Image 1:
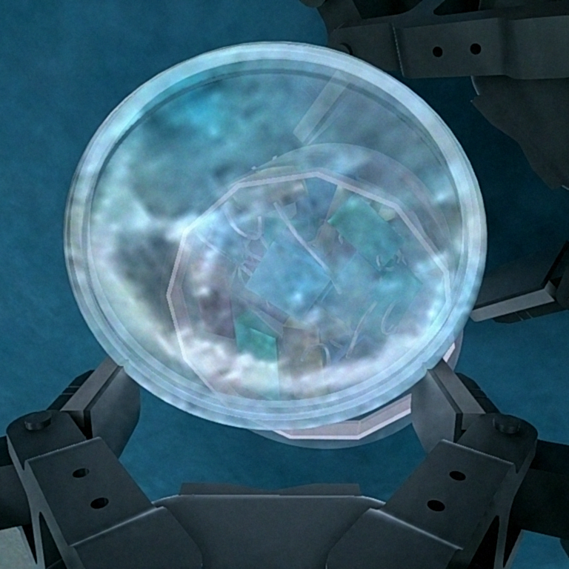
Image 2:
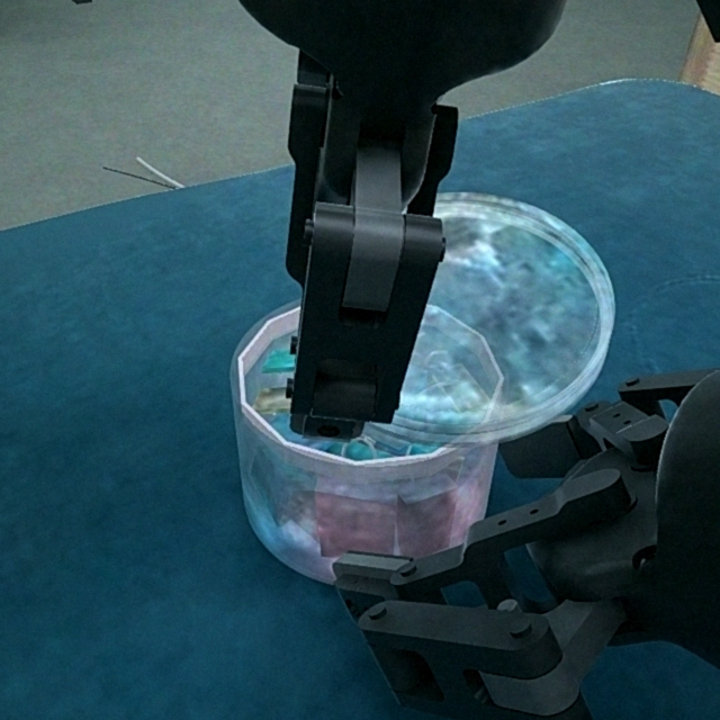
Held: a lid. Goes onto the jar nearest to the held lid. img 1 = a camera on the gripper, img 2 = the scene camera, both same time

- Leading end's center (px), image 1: (276, 254)
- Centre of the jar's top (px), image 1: (302, 319)
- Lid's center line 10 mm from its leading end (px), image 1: (275, 270)
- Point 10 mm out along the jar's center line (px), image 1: (295, 333)
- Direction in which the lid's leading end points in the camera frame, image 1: [0.01, -0.47, 0.88]
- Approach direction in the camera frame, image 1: [0.25, -0.36, 0.90]
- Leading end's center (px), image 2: (454, 319)
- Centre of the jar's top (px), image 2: (369, 368)
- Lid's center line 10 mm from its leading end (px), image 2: (454, 299)
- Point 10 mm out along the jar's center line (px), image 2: (370, 345)
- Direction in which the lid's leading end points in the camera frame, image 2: [0.10, 0.61, 0.79]
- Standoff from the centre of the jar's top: 2.0 cm
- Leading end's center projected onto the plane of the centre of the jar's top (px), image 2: (448, 364)
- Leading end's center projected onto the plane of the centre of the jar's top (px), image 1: (293, 233)

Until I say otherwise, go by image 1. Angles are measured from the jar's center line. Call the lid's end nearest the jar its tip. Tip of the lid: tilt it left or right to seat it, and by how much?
Right by 14°

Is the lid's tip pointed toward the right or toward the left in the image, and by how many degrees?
Toward the left, 14°

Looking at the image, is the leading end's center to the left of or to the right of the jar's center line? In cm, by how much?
Left, 0.3 cm

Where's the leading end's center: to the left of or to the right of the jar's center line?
Left

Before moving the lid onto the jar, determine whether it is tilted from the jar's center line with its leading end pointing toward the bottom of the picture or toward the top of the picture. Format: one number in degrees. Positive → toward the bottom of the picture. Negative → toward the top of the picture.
-6

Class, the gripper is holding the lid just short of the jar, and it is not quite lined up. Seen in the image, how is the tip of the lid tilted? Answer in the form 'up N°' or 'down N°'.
up 6°

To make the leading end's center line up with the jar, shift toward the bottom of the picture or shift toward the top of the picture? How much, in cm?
Down, 2.8 cm

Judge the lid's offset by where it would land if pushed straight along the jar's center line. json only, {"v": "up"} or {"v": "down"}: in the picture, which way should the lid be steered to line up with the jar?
{"v": "down"}

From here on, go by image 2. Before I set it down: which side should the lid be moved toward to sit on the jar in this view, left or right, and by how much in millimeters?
Left, 28 millimeters

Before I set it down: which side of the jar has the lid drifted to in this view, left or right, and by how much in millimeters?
Right, 28 millimeters
